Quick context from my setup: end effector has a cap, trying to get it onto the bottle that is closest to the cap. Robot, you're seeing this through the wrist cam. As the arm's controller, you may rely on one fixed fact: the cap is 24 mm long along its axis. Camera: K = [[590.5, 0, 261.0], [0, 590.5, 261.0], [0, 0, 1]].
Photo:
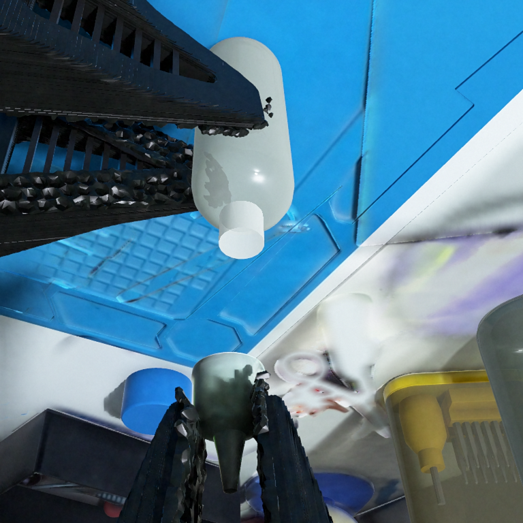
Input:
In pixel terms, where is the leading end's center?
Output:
(228, 372)
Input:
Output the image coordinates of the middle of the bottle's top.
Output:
(241, 243)
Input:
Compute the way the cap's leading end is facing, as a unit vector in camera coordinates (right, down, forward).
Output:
[-0.06, -0.74, 0.67]
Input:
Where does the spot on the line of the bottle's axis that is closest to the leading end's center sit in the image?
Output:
(243, 367)
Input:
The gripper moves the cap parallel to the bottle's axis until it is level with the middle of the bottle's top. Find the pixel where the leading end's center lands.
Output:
(229, 249)
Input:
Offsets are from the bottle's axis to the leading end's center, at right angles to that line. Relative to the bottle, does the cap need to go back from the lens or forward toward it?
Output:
Forward toward the lens, 1.9 mm.
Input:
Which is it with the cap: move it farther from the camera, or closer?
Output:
Move it closer to the camera, 1.9 mm.
